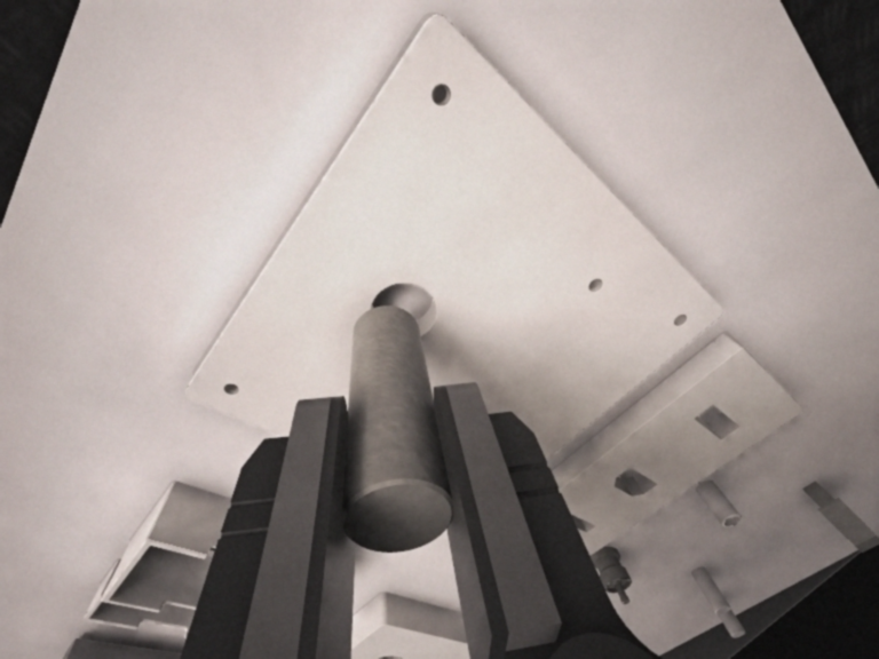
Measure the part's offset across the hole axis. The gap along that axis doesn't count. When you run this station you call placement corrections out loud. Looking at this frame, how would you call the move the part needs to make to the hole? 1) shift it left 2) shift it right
2
